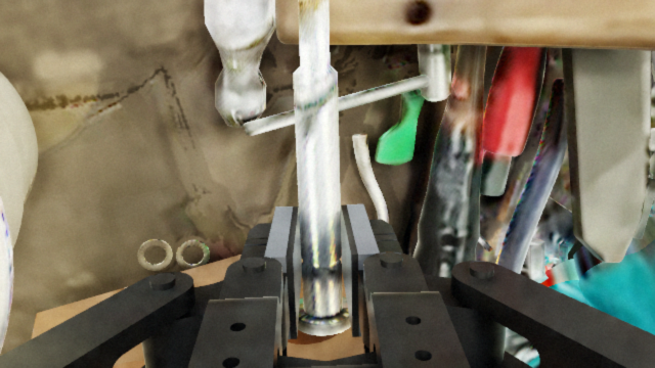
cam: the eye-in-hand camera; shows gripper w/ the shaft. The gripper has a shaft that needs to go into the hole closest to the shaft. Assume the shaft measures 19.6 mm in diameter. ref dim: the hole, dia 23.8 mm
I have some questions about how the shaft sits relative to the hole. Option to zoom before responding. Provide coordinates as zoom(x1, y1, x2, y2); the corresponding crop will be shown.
zoom(130, 8, 490, 368)
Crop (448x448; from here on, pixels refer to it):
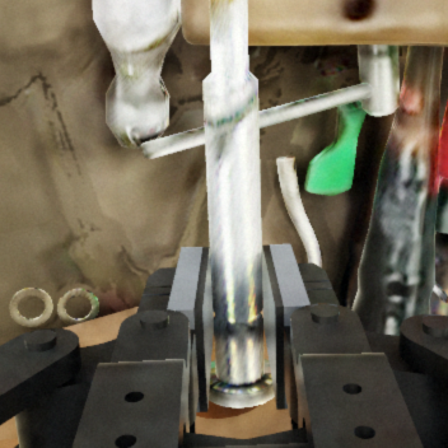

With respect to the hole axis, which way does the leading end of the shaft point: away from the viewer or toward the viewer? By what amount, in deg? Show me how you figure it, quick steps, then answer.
If it were straight, the shaft would be seen about 57° from end-on
It's seen about 59° from end-on
Its rear end leans 59 - 57 = 2° away from the viewer, so its leading end points toward the viewer
Answer: Toward, 2 degrees

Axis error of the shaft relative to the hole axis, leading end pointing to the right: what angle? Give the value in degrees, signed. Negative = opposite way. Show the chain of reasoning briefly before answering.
Leading end at (240, 389)
50 mm back along its center line: (234, 193)
If it were straight, that would be at (212, 197)
The difference has a component of 22.1 px to the right
At about 4.43 px/mm, that's 22.1 / 4.43 = 5.0 mm
Its rear end leans asin(5.0 / 50) = 6° that way, so its leading end points to the left
Answer: -6

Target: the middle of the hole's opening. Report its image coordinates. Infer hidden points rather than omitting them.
(225, 389)

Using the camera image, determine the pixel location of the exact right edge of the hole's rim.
(272, 382)

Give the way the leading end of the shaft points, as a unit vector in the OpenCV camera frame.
[0.03, 0.96, 0.28]

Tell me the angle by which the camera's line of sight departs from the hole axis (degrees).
58 degrees

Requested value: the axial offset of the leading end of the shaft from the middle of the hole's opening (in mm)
1.5 mm

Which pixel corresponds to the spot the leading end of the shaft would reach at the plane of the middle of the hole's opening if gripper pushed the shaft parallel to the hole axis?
(241, 394)

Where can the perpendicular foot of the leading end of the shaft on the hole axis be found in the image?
(224, 384)

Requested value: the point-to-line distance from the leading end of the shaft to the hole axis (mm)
5.0 mm

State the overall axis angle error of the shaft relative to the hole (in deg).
6 degrees
